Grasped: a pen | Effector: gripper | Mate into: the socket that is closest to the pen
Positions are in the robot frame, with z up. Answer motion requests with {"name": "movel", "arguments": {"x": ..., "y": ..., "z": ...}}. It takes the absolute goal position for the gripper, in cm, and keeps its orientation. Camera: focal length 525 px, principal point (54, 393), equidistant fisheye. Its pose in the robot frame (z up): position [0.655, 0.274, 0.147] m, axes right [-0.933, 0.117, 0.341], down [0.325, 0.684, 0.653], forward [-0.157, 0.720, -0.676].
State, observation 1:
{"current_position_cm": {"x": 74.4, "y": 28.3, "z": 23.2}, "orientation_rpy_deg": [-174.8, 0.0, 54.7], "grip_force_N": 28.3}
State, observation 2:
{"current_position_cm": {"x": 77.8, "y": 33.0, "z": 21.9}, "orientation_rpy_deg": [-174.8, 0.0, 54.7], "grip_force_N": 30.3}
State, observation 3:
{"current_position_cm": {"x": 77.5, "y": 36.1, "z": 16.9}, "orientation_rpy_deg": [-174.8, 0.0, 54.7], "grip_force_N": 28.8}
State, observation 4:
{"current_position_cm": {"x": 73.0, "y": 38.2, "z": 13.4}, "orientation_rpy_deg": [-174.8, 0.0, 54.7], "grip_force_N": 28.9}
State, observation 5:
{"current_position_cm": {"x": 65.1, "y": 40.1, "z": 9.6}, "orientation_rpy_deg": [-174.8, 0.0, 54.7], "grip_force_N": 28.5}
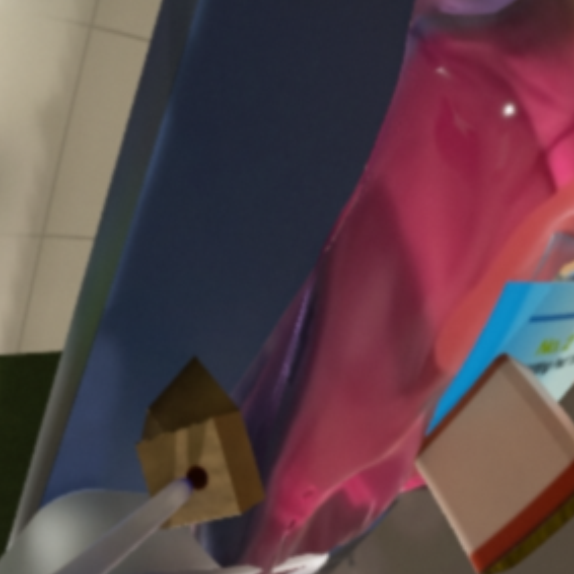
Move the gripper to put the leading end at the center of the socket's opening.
{"name": "movel", "arguments": {"x": 64.6, "y": 39.8, "z": 9.6}}
